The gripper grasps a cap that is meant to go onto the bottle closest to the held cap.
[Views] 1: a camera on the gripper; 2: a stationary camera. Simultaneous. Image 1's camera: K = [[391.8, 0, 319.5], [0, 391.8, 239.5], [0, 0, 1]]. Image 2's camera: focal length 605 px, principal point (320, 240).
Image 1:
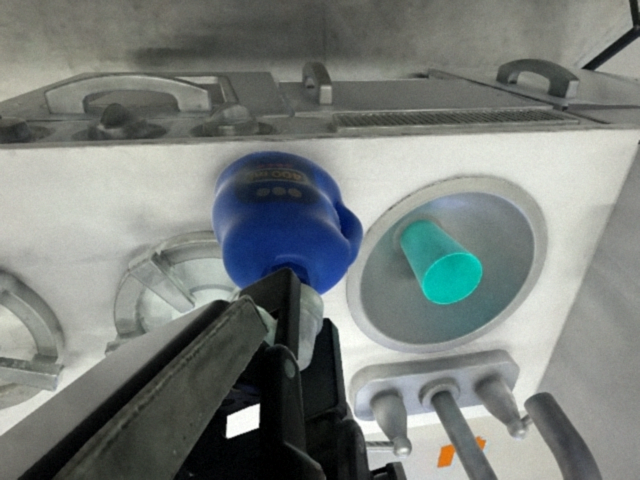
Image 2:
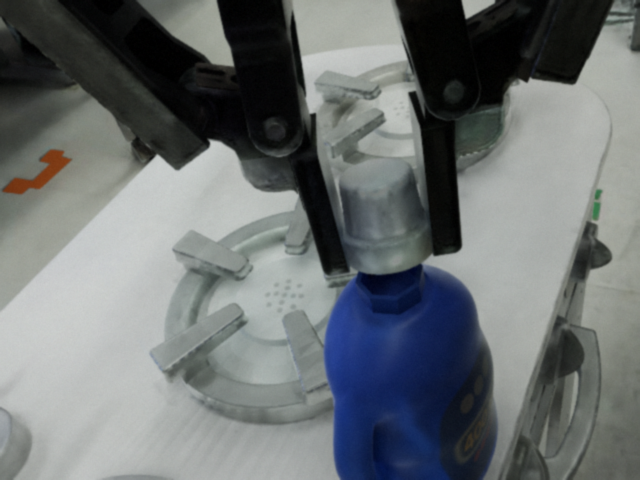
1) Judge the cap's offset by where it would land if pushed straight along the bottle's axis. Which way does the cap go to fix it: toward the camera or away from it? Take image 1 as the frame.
Away from the camera, 2.0 mm.
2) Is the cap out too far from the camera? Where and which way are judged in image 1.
No
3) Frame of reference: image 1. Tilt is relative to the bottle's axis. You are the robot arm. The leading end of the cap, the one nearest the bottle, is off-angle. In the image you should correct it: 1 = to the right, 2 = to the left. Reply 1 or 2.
2
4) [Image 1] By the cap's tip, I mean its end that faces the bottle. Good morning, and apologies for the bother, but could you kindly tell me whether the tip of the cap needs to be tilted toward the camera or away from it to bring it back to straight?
Away
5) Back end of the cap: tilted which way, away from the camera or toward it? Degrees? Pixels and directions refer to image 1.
Away from the camera, 6°
